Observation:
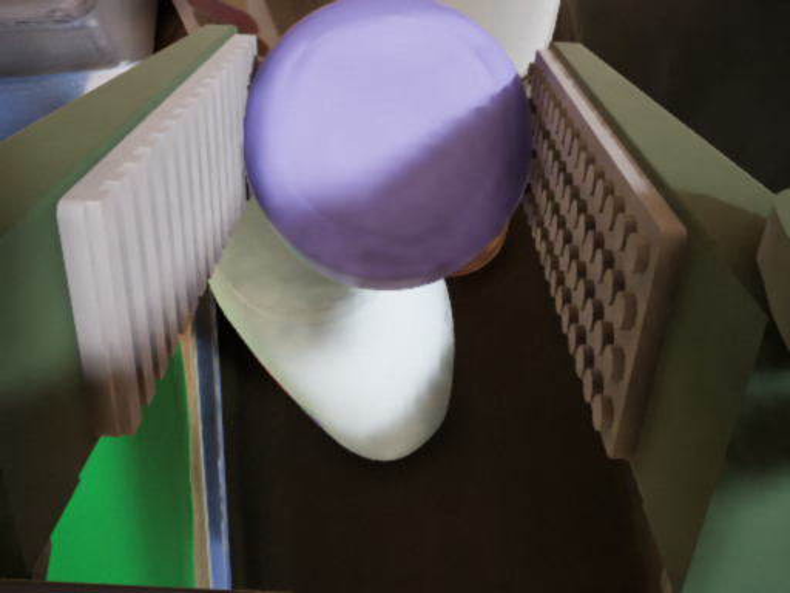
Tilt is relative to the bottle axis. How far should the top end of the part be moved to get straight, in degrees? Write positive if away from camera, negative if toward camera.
+12°
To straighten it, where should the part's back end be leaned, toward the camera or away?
It should be leaned away from the camera.
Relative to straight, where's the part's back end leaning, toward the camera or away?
It's leaning toward the camera.
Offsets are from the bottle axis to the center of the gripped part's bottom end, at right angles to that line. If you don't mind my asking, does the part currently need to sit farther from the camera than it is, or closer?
farther
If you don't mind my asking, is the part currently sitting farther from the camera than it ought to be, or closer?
closer
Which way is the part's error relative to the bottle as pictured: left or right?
Right
